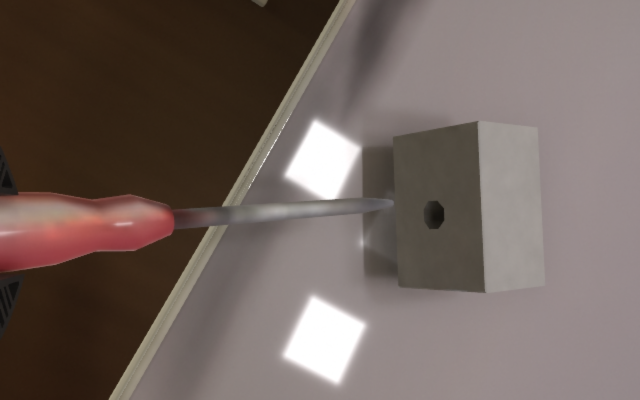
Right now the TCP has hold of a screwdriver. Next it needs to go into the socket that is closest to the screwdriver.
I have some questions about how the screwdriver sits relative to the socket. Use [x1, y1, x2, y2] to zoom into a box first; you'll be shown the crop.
[320, 150, 470, 300]
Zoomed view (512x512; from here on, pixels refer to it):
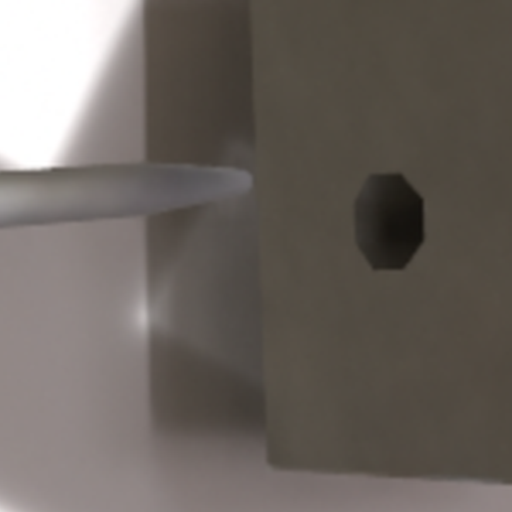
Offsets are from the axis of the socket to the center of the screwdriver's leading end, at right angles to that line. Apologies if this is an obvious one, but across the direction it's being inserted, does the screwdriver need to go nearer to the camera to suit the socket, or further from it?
further
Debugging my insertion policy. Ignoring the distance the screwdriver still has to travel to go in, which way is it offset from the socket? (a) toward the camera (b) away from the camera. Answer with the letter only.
a
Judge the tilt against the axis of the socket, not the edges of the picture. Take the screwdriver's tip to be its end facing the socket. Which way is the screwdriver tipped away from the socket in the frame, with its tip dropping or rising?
rising
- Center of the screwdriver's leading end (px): (245, 181)
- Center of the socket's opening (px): (386, 221)
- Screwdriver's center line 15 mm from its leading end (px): (149, 188)
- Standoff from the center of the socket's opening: 25.0 mm
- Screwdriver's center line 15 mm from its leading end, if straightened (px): (148, 181)
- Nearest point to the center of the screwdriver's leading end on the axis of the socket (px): (237, 223)
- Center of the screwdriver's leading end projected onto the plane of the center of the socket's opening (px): (394, 181)
